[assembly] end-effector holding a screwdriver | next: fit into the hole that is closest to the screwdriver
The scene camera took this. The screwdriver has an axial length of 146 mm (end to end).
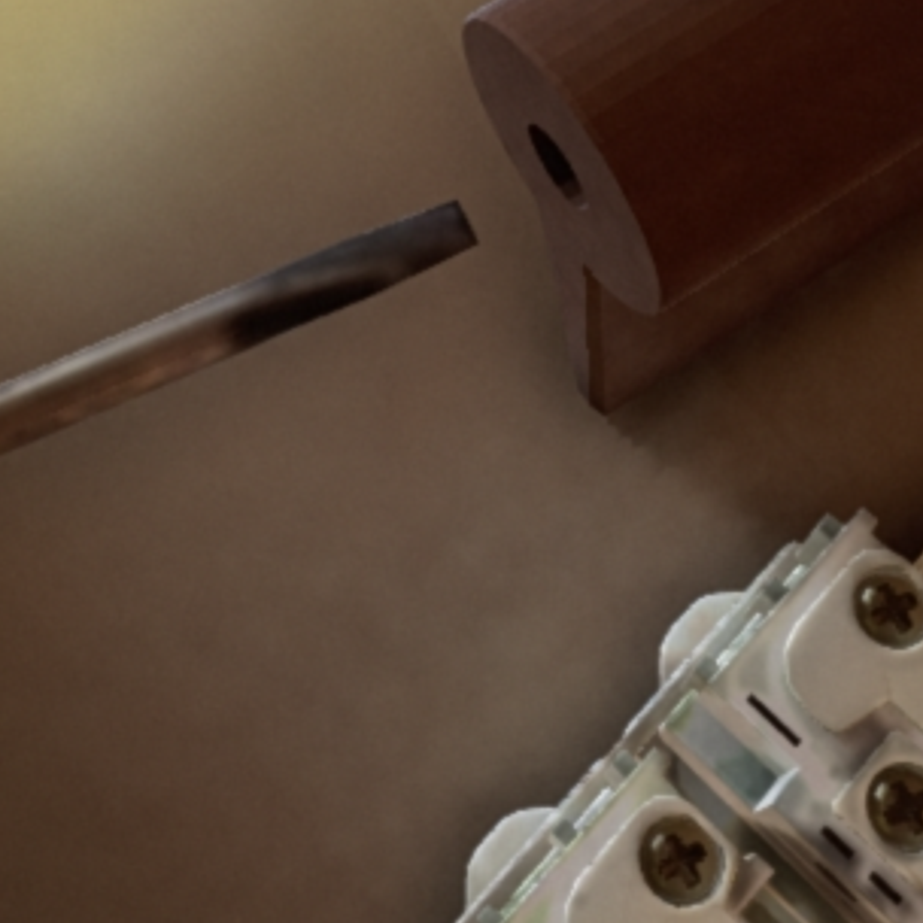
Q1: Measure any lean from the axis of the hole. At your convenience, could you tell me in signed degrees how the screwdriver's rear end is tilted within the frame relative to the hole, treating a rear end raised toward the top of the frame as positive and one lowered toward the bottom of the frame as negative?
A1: +9°
